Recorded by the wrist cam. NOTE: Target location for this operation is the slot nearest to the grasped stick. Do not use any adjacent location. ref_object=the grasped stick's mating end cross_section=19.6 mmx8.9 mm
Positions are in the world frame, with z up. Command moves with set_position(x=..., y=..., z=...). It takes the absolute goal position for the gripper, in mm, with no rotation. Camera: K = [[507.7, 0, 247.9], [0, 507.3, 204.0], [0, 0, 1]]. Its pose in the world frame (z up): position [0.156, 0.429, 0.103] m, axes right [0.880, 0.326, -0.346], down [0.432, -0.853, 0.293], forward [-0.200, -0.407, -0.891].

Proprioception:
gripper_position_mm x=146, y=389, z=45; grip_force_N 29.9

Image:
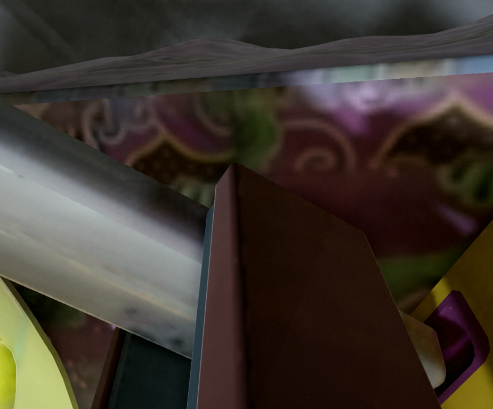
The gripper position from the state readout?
x=146, y=389, z=45
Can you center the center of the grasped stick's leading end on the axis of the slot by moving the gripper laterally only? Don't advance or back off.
set_position(x=146, y=392, z=45)
